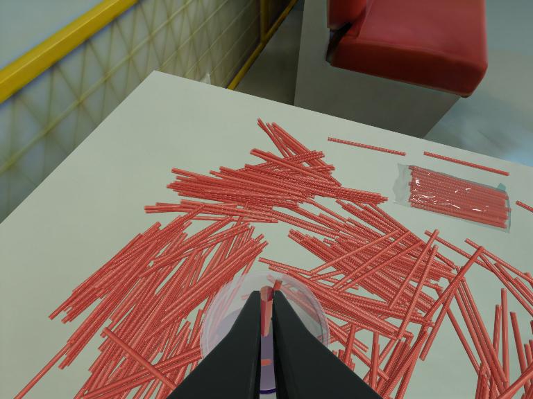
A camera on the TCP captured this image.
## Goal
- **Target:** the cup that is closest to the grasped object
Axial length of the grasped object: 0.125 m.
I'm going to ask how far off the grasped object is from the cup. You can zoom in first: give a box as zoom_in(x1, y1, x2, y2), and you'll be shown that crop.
zoom_in(190, 209, 380, 399)
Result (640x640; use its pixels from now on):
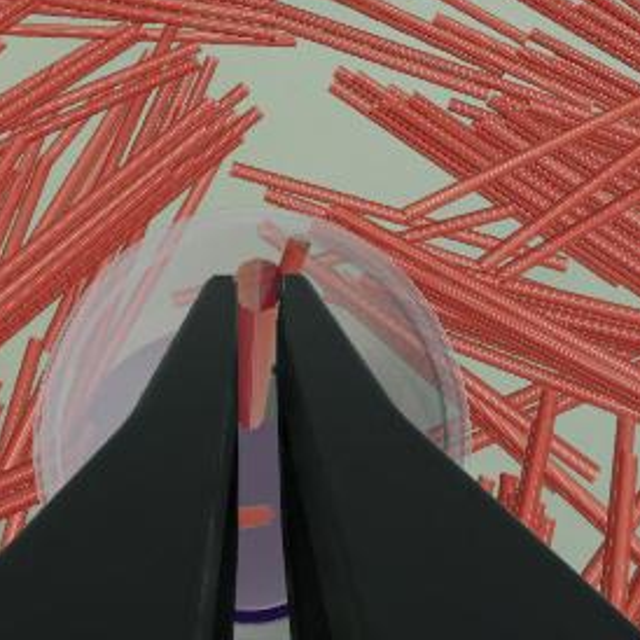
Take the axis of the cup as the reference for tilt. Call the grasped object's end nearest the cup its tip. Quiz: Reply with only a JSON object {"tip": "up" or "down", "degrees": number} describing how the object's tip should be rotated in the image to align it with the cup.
{"tip": "down", "degrees": 3}
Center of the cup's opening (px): (253, 415)
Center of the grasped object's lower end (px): (250, 415)
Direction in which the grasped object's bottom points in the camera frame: [-0.01, 0.50, 0.87]
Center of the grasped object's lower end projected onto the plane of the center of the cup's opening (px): (250, 416)
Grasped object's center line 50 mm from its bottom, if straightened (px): (252, 364)
